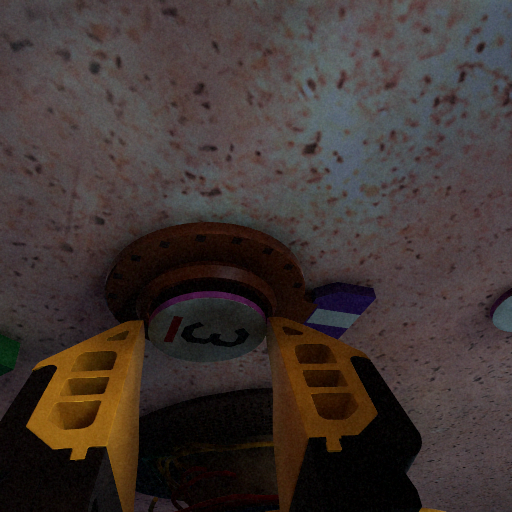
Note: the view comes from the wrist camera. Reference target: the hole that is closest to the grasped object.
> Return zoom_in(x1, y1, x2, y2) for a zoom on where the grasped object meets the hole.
zoom_in(120, 240, 320, 440)
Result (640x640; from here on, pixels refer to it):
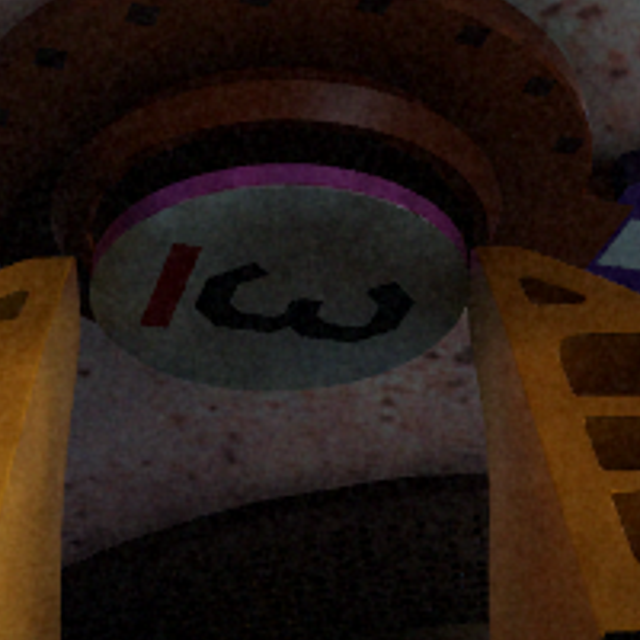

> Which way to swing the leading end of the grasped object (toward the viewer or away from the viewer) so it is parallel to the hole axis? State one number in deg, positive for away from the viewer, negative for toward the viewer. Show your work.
If it were straight, the grasped object would be seen about 58° from end-on
It's seen about 57° from end-on
Its back end leans 58 - 57 = 1° toward the viewer, so its leading end points away from the viewer
Answer: -1

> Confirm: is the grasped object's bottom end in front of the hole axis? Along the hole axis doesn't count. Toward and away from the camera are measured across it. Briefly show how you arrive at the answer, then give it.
Leading end at (281, 272), hole at (279, 248)
Gap along the axis ≈ 4.9 mm
Pushed straight in, it lands at (281, 234)
Its miss has a component of 14.2 px toward the viewer
Scale that way ≈ 5.07 px/mm
Offset = 14.2 / 5.07 = 2.8 mm
Answer: yes

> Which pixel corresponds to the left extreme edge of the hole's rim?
(82, 255)

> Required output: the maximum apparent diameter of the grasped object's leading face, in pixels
375

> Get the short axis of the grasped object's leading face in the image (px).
205

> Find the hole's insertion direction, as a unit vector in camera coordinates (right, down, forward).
[-0.08, -0.76, 0.64]

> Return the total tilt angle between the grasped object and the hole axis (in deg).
1
